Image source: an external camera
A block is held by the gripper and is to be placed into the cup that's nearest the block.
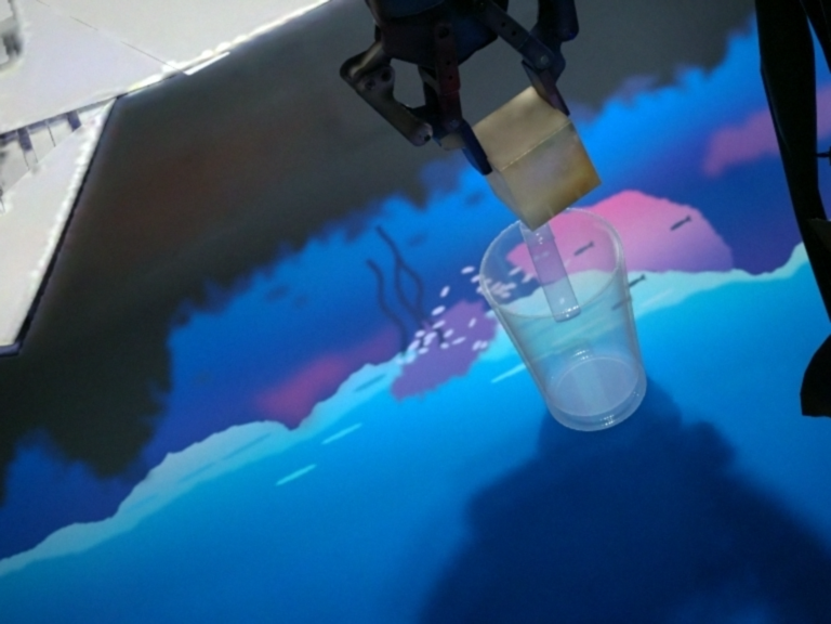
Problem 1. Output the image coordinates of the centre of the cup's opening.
[550, 261]

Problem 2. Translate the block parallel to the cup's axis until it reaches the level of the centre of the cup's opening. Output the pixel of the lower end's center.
[573, 262]

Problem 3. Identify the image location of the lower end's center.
[547, 189]

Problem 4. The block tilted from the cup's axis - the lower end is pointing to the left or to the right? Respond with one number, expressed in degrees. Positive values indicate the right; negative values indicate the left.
6

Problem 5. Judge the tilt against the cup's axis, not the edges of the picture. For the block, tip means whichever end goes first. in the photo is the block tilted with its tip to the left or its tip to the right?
right

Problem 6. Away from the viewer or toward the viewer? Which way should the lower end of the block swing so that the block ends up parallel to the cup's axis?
Away

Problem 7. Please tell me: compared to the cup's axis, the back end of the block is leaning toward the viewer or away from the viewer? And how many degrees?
Away, 5 deg

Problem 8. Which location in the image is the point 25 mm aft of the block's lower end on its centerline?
[532, 158]

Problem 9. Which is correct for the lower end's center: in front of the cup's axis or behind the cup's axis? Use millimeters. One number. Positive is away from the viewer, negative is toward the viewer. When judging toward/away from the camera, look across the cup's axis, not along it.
-7

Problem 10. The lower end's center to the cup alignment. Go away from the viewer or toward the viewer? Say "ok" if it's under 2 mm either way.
Away

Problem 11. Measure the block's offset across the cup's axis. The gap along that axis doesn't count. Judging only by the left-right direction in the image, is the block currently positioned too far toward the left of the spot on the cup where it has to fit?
No

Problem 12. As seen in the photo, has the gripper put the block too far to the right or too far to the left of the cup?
It has put it too far to the right.

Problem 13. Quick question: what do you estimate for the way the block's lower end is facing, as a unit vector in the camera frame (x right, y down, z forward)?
[0.40, 0.67, 0.62]

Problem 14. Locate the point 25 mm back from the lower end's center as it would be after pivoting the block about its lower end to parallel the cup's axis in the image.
[537, 159]

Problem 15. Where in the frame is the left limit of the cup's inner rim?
[483, 284]

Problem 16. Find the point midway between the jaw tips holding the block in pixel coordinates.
[522, 143]

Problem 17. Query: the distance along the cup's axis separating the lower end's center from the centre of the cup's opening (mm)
64 mm

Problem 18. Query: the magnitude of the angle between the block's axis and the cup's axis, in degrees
8 deg

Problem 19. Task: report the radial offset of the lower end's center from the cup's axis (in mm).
15 mm
